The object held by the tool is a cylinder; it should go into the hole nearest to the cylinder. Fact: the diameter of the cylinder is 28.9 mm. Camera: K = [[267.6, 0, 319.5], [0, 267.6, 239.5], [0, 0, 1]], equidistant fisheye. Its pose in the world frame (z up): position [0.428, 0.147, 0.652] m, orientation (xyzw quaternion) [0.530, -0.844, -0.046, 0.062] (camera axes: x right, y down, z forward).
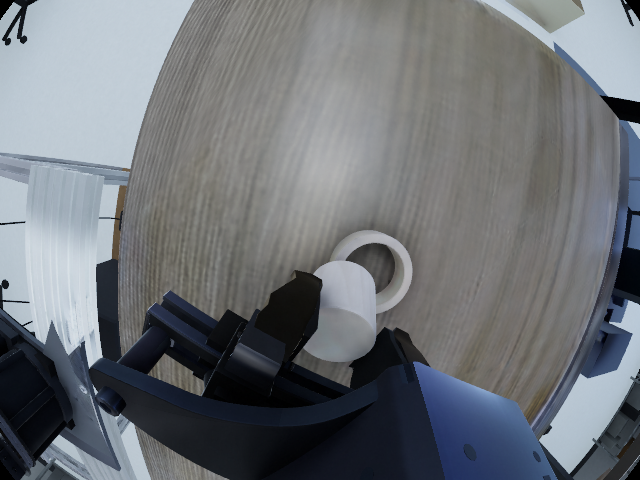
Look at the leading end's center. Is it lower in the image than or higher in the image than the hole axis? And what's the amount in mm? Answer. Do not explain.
2.8 mm lower
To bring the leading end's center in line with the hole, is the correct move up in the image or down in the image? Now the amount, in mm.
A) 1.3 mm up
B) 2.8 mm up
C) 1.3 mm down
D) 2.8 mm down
B
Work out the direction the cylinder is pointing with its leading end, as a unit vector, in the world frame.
[0.18, -0.32, -0.93]
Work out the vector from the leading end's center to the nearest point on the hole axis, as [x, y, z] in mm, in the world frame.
[-4.5, -15.9, 0.0]
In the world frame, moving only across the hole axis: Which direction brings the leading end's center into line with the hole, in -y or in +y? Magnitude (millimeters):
15.9 mm -y
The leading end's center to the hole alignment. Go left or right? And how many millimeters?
16.3 mm right
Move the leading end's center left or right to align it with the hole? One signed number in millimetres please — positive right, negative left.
16.3
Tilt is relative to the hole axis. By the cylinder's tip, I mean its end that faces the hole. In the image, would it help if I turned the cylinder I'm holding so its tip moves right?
No
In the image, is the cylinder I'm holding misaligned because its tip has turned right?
Yes
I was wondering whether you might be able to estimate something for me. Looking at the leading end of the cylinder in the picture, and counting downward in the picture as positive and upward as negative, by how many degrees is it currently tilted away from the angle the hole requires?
-17°
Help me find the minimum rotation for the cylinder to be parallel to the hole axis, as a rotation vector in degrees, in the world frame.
[19, 10, 0]
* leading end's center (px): (342, 288)
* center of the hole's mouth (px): (373, 276)
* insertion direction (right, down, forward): [-0.06, -0.14, 0.99]
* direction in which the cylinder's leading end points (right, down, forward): [0.16, -0.43, 0.89]
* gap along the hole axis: 9.0 mm
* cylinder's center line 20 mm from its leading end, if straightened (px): (349, 305)
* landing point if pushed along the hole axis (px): (339, 282)
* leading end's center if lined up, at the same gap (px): (378, 281)
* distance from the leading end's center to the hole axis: 16.6 mm
